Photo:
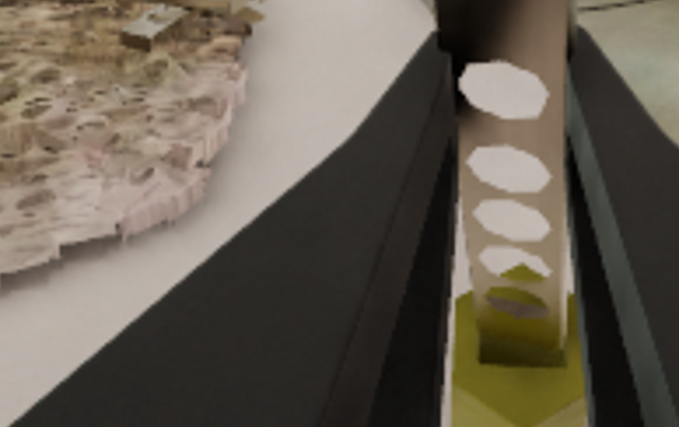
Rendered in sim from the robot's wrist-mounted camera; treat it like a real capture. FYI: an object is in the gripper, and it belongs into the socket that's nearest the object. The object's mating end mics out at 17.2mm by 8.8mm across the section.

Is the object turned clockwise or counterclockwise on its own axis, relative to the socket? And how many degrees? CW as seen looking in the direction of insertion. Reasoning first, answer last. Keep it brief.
Across its leading end, its midline runs from (481, 314) to (565, 333)
Matched to the socket, that would run from (480, 323) to (566, 324)
So it's rolled about 12° clockwise
Final answer: 12 deg clockwise

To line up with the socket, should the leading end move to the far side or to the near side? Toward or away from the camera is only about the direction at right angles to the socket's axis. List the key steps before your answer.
Leading end at (522, 323), socket at (522, 340)
Gap along the axis ≈ 3.5 mm
Pushed straight in, it lands at (521, 331)
Its miss has a component of 9.3 px to the far side
Scale that way ≈ 5.24 px/mm
Offset = 9.3 / 5.24 = 1.8 mm
Final answer: near side

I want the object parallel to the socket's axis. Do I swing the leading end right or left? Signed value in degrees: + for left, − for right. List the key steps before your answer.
Leading end at (522, 323)
50 mm back along its center line: (518, 186)
If it were straight, that would be at (542, 191)
The difference has a component of 25.0 px left
At about 6.29 px/mm, that's 25.0 / 6.29 = 4.0 mm
Its tail end leans asin(4.0 / 50) = 5° that way, so its leading end points right
Final answer: 5

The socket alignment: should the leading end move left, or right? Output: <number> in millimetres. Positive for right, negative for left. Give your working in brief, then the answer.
Leading end at (522, 323), socket at (522, 340)
Gap along the axis ≈ 3.5 mm
Pushed straight in, it lands at (521, 331)
Its miss has a component of 2.2 px left
Scale that way ≈ 5.03 px/mm
Offset = 2.2 / 5.03 = 0.4 mm
Final answer: 0.4

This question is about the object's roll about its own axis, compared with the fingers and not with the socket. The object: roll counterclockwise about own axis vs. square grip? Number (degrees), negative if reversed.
-12

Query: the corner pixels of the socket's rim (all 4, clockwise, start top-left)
(478, 313), (566, 317), (568, 368), (477, 364)

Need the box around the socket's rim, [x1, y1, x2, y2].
[477, 313, 568, 368]

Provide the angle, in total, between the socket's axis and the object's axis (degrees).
5
